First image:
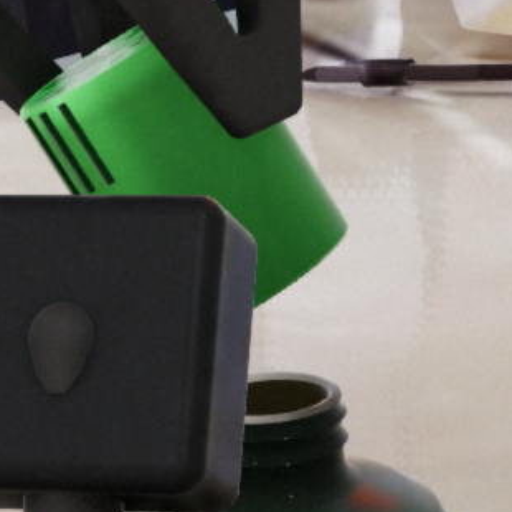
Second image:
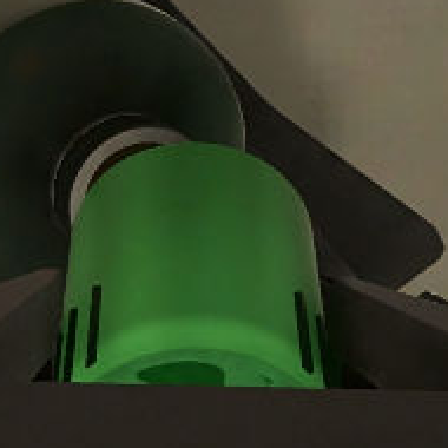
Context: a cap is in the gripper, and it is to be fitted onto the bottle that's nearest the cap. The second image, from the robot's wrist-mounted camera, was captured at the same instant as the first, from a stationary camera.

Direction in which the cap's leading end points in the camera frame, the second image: [-0.01, -0.57, 0.82]
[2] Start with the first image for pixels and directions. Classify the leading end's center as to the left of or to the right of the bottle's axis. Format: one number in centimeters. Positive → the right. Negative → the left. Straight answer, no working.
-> -0.05
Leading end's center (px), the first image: (256, 282)
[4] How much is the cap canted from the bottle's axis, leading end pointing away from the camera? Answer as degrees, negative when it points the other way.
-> -3
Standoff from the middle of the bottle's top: 2.01 cm
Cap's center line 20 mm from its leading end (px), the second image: (193, 326)
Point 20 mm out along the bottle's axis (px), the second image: (190, 238)
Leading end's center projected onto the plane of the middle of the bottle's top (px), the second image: (146, 208)
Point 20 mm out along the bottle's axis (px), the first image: (259, 281)
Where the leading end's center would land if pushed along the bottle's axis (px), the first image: (265, 395)
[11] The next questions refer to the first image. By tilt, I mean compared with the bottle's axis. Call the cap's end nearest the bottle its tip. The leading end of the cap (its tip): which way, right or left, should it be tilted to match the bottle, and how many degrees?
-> Left, 27°
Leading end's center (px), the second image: (191, 243)
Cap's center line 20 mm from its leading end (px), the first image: (193, 182)
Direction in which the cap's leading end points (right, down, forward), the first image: [0.50, 0.82, 0.26]
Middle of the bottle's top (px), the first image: (268, 393)
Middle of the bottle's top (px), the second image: (145, 203)
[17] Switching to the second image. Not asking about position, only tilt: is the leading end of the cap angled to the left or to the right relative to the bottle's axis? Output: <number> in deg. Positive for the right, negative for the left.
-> 21
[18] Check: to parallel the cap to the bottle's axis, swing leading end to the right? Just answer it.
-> No
